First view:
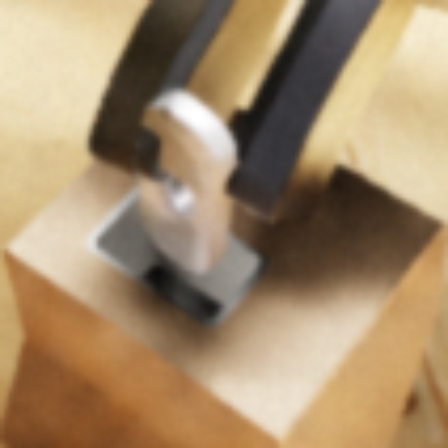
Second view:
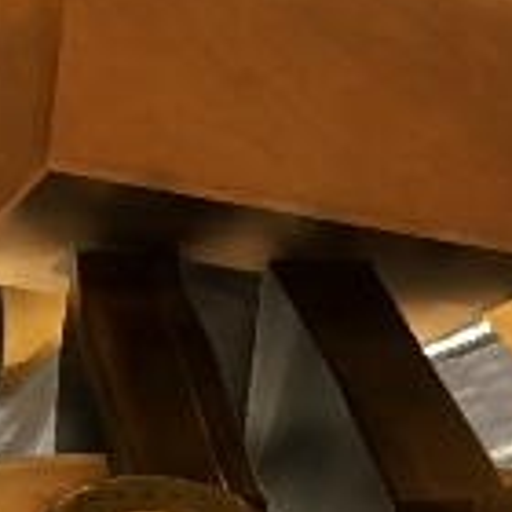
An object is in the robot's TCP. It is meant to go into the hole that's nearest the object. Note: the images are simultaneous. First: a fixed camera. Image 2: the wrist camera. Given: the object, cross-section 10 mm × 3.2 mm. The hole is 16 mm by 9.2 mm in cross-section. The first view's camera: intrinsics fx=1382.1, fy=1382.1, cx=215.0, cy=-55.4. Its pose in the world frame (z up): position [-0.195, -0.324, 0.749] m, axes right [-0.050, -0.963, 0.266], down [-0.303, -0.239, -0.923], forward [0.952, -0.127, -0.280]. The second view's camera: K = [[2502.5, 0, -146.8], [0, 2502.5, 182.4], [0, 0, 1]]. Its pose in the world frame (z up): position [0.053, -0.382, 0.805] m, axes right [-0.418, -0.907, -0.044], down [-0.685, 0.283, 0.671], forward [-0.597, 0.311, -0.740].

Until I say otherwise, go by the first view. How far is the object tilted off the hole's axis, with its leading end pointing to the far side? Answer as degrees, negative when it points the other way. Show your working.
Leading end at (180,250)
20 mm back along its center line: (189,137)
If it were straight, that would be at (168,128)
The difference has a component of 9.9 px to the near side
At about 8.34 px/mm, that's 9.9 / 8.34 = 1.2 mm
Its back end leans asin(1.2 / 20) = 3° that way, so its leading end points to the far side
=> 3
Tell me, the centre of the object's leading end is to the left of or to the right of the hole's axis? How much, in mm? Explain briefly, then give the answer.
Leading end at (180,250), hole at (176,252)
Gap along the axis ≈ 0.5 mm
Pushed straight in, it lands at (180,253)
Its miss has a component of 4.1 px right
Scale that way ≈ 9.58 px/mm
Offset = 4.1 / 9.58 = 0.4 mm
=> 0.4 mm right
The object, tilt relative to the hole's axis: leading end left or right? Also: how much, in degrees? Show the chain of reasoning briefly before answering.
Leading end at (180,250)
20 mm back along its center line: (189,137)
If it were straight, that would be at (168,128)
The difference has a component of 20.5 px right
At about 10.65 px/mm, that's 20.5 / 10.65 = 1.9 mm
Its back end leans asin(1.9 / 20) = 5° that way, so its leading end points left
=> 5° left
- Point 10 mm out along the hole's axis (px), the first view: (170,194)
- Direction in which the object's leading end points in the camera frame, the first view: [-0.06, 0.69, 0.72]
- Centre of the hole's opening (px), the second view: (184,278)
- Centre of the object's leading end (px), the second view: (190,286)
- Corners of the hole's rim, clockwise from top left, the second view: (59,273), (93,244), (314,283), (270,310)
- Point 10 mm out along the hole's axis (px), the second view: (171,416)
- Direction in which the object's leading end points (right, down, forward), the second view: [0.02, -0.96, 0.28]
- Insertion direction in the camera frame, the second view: [0.13, -0.95, 0.28]
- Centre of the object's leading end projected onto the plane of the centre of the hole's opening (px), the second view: (191,278)
